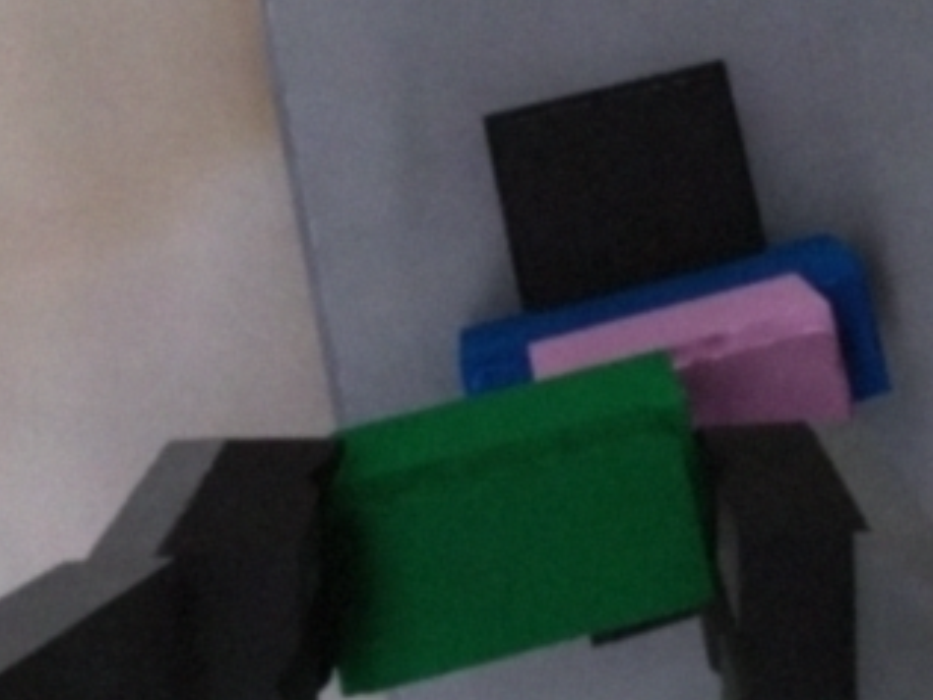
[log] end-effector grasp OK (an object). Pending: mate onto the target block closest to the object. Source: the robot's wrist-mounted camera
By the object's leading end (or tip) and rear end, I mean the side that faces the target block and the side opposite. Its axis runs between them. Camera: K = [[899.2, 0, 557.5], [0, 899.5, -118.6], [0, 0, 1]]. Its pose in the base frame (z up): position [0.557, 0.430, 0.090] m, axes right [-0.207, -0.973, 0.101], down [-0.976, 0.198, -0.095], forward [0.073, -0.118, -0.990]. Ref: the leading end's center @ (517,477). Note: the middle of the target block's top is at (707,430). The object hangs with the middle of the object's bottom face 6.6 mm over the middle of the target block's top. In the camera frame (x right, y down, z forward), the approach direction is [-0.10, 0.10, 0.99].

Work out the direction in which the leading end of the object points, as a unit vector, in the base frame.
[0.00, -0.06, -1.00]
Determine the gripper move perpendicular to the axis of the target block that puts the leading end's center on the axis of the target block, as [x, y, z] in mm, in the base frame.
[-4.1, -19.2, 0.0]
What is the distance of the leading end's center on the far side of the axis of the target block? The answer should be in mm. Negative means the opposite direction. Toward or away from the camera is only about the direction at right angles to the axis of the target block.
-6
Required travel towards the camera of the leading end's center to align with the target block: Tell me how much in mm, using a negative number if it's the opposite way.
-6
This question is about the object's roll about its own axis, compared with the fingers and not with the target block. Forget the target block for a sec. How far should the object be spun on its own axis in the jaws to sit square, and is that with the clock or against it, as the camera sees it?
12 degrees with the clock
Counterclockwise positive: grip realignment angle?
-12°
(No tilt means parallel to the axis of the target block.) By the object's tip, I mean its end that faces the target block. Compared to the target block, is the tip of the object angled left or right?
Right.
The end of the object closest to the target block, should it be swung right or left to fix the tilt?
It should be swung left.
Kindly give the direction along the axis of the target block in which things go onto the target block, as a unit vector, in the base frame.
[0.00, 0.00, -1.00]
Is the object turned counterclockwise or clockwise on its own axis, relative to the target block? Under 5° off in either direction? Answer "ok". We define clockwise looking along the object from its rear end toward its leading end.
ok
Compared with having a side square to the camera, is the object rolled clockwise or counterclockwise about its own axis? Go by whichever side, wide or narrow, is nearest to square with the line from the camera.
counterclockwise
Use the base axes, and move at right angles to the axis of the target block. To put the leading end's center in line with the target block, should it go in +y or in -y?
-y
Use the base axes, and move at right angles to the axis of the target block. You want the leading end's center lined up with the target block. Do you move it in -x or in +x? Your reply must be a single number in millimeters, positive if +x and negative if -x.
-4
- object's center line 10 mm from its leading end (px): (517,549)
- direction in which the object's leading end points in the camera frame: [-0.04, 0.08, 1.00]
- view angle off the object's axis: 29°
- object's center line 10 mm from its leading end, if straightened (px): (524,547)
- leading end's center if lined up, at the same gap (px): (726,466)
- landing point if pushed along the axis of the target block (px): (514,440)
